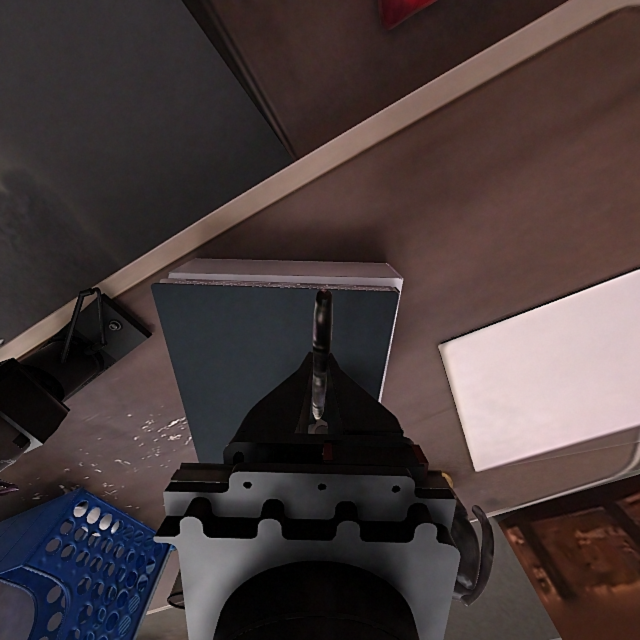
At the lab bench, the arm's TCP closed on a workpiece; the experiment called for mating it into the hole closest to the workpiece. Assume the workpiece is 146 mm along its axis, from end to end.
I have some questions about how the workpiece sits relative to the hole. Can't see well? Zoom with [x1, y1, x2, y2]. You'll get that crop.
[270, 360, 370, 460]
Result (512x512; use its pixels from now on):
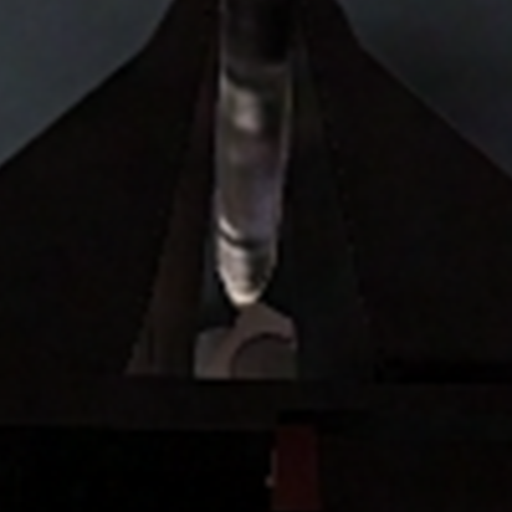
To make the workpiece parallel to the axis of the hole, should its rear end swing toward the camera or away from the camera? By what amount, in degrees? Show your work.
Leading end at [243, 298]
50 mm back along its center line: [251, 160]
If it were straight, that would be at [252, 135]
The difference has a component of 24.7 px toward the camera
At about 5.9 px/mm, that's 24.7 / 5.9 = 4.2 mm
Its rear end leans asin(4.2 / 50) = 5° that way, so its leading end points away from the camera
=> 5° away
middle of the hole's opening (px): [269, 373]
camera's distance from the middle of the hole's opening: 27.1 cm
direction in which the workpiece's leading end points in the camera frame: [-0.03, 0.69, 0.73]
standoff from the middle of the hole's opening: 32.2 mm
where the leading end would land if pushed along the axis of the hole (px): [239, 380]
